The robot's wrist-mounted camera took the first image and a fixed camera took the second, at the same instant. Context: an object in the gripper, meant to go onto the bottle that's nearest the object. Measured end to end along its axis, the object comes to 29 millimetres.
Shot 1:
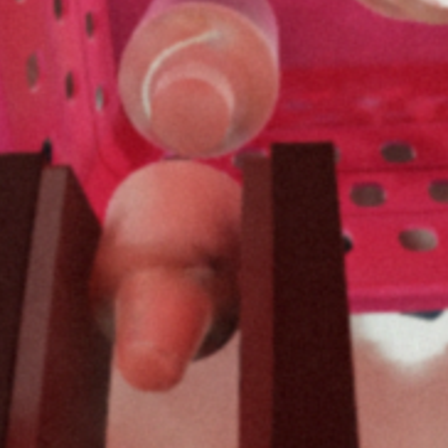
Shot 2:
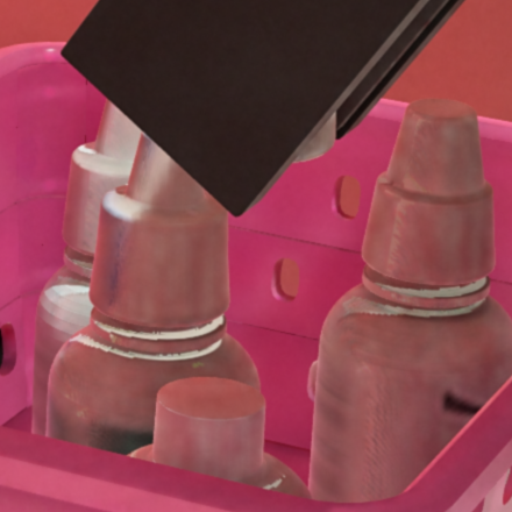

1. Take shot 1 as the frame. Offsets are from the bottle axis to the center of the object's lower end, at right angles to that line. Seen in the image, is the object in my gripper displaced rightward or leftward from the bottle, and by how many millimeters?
Rightward, 2.4 mm

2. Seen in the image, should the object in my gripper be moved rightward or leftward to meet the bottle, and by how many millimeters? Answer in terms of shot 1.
Leftward, 2.4 mm

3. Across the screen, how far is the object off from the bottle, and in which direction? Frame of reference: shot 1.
2.4 mm to the right

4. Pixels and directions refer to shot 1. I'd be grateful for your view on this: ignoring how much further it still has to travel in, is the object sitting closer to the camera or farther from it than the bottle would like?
farther

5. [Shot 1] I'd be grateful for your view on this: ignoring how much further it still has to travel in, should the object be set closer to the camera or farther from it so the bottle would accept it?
closer
